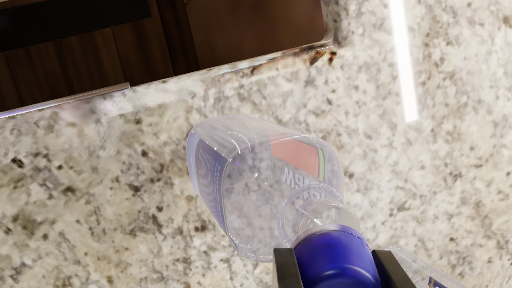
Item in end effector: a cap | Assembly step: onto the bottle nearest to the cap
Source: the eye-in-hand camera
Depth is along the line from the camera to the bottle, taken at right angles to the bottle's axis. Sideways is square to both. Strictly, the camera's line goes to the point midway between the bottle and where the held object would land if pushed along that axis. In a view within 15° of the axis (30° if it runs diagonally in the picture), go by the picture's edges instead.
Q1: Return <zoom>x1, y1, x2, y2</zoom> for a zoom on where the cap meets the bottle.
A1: <zoom>220, 98, 410, 288</zoom>
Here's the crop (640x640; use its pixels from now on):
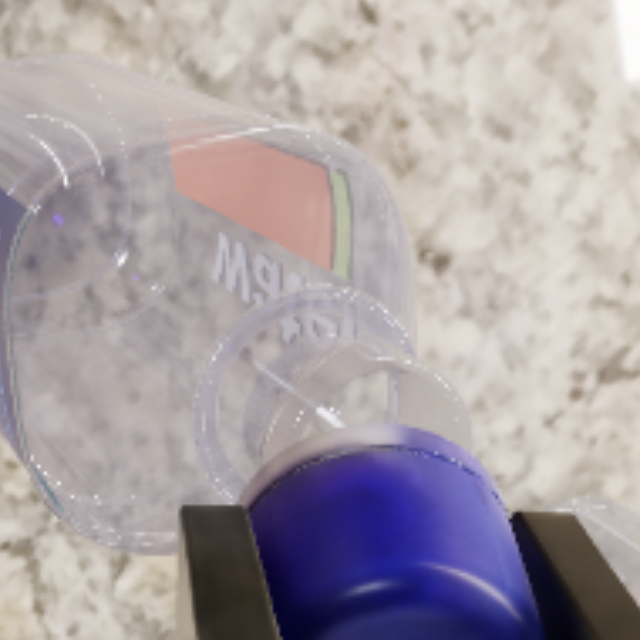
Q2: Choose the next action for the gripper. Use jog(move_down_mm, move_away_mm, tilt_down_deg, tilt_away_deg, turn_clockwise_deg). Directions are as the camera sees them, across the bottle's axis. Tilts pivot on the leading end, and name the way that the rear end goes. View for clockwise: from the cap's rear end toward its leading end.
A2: jog(-7.5, 2.3, -25, 1, 0)
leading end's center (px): [366, 533]
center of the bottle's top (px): [379, 460]
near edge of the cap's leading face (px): [270, 456]
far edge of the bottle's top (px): [448, 517]
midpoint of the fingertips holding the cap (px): [367, 594]
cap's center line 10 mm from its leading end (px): [380, 597]
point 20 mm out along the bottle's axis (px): [466, 525]
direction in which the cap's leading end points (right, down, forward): [0.00, -0.45, 0.89]
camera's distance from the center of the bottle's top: 18.4 cm
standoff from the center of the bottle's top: 10.0 mm
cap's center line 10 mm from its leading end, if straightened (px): [409, 570]
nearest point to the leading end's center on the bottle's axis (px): [420, 491]
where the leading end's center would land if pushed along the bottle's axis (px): [327, 499]
